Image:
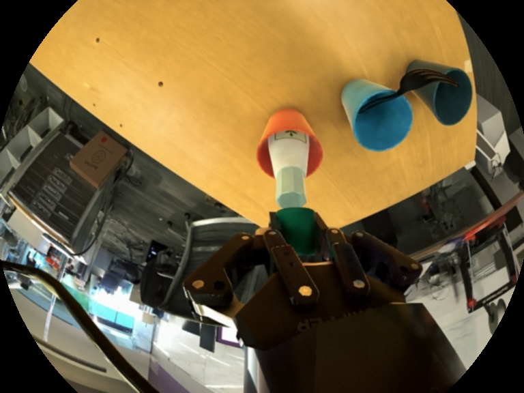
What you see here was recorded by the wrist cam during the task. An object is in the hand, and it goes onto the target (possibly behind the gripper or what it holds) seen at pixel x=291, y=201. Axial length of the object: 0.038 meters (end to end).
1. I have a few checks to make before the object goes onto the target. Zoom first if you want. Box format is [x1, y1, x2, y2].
[250, 180, 350, 280]
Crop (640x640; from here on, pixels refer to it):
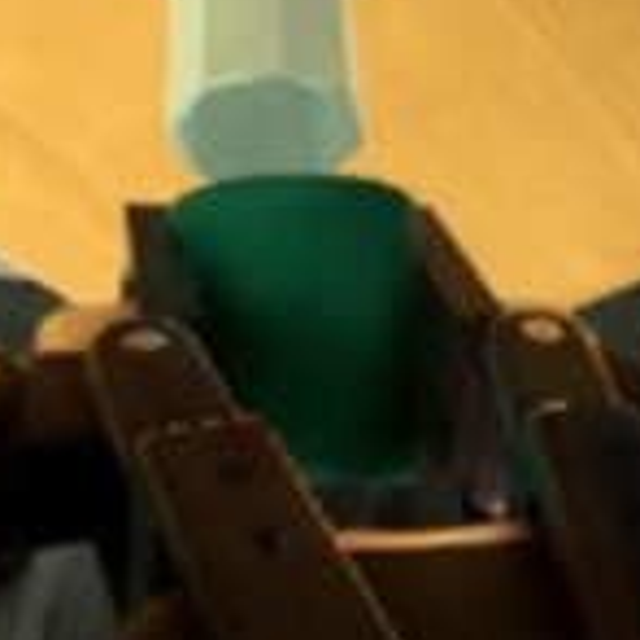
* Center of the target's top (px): (265, 136)
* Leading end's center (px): (293, 202)
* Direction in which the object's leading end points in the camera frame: [0.03, -0.95, 0.31]
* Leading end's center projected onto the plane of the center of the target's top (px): (289, 133)
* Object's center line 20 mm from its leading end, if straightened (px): (298, 329)
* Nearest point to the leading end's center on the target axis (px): (267, 204)
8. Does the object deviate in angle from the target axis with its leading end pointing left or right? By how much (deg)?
1° right
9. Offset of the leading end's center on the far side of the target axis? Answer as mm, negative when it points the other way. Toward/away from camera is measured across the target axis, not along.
-0.3
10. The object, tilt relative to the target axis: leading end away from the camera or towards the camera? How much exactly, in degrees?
22° towards
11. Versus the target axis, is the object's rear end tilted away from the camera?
Yes
